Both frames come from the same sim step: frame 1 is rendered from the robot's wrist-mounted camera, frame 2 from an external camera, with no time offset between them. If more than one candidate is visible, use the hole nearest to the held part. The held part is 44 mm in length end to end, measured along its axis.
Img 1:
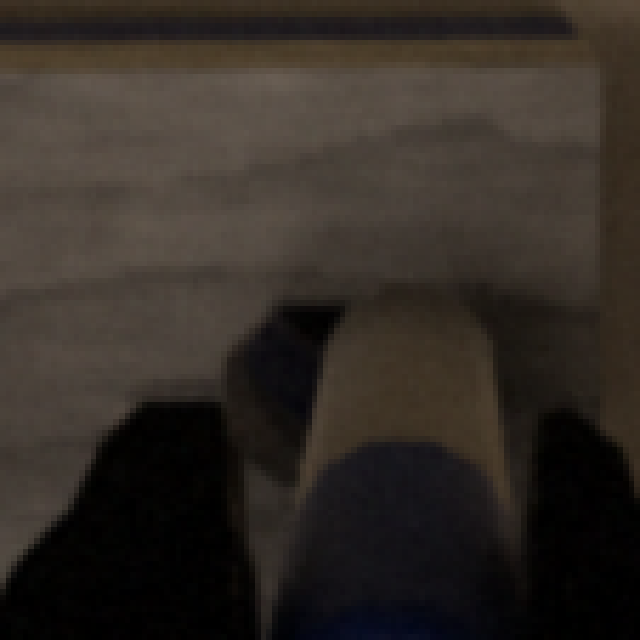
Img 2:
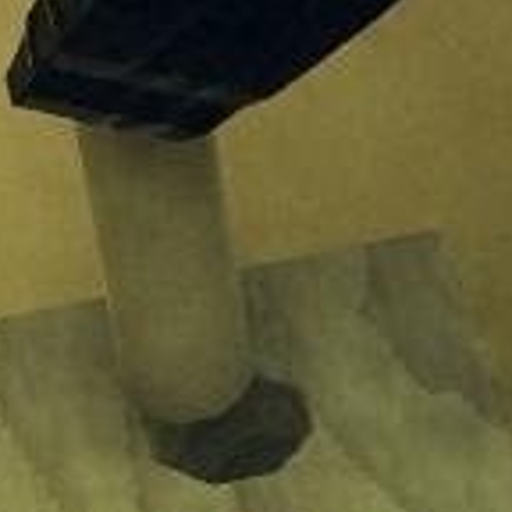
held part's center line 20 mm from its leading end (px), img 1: [404, 486]
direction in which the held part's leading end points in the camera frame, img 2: [0.11, 0.73, 0.67]
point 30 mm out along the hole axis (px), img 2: [182, 76]

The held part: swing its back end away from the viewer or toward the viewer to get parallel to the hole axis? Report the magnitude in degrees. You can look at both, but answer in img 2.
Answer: 1° away
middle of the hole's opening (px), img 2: [229, 422]

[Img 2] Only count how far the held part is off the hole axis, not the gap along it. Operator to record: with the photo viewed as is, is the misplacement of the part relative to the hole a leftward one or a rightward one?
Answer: Leftward

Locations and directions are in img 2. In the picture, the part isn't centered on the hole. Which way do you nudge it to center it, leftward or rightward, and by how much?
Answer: Rightward, 2 mm
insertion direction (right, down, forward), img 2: [0.09, 0.74, 0.66]
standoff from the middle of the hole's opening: 0 mm

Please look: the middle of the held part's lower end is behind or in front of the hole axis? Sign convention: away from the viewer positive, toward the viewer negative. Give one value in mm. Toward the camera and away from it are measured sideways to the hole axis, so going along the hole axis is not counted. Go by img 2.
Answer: 4
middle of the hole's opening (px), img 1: [324, 396]
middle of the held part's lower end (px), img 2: [188, 379]
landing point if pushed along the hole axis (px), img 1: [408, 360]
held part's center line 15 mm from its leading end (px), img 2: [159, 215]
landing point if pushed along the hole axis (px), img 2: [188, 382]
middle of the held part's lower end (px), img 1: [408, 362]
